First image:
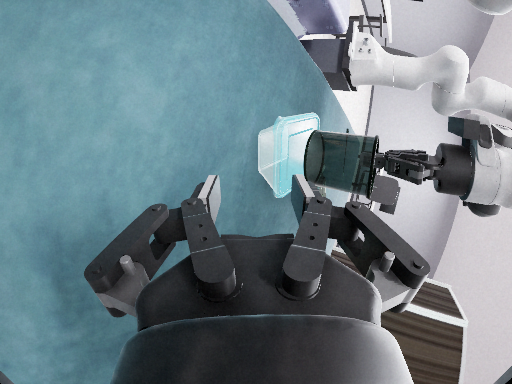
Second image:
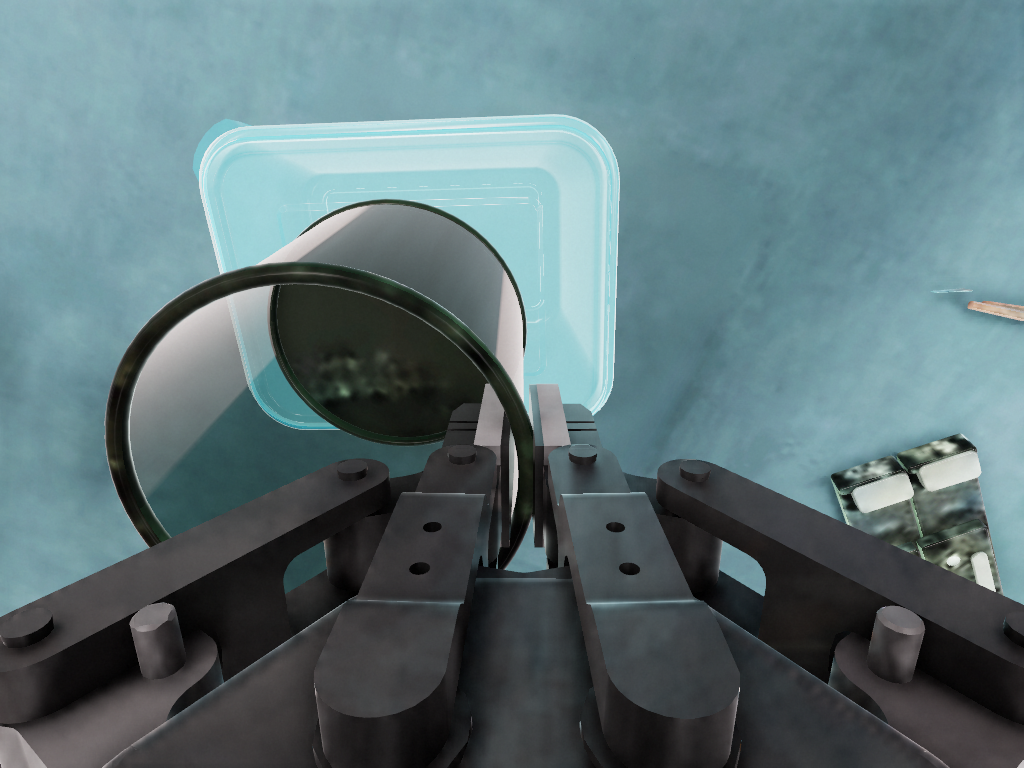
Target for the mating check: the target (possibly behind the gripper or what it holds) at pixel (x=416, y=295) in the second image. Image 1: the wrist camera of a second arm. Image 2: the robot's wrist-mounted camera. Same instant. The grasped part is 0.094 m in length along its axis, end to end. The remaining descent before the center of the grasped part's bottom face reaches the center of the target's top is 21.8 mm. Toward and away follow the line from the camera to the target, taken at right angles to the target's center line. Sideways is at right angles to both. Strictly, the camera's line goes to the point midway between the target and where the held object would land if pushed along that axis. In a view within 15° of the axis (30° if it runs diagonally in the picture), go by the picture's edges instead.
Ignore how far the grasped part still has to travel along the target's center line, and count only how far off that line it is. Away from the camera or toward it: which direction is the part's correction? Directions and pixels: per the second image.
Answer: Toward the camera.
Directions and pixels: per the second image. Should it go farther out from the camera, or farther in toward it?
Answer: Farther in toward the camera, 5 mm.
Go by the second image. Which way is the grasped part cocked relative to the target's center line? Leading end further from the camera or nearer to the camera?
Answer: further
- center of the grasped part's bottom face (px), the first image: x=313, y=157
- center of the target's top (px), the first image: x=301, y=152
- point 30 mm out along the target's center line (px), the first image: x=319, y=155
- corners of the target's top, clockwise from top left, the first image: x=288, y=136, x=314, y=127, x=311, y=164, x=286, y=181
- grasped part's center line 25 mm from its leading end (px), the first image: x=329, y=159
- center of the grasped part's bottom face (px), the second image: x=398, y=329
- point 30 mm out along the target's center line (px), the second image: x=399, y=327
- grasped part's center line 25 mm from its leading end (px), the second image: x=384, y=356
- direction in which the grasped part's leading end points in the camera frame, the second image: [0.02, -0.40, 0.92]
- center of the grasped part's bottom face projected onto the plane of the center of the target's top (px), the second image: x=411, y=306
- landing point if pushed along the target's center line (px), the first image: x=301, y=155
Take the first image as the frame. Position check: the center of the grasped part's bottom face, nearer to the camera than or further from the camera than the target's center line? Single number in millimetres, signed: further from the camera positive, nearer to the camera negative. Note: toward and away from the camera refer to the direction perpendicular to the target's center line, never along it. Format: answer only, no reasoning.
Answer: -1
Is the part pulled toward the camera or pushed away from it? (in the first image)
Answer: pulled
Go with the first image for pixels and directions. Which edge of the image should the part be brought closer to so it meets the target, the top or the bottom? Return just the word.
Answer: top
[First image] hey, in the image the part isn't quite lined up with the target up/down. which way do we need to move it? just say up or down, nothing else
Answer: up
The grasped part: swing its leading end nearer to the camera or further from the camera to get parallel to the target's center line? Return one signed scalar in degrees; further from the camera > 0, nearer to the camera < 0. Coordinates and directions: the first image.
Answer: 1
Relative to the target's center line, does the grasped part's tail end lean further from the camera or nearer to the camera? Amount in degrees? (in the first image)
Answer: 1° further
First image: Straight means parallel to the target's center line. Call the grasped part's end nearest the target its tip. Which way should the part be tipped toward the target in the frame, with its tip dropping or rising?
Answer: rising
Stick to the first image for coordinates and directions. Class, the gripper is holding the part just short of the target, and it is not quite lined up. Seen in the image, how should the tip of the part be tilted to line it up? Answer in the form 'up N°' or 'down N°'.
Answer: up 4°
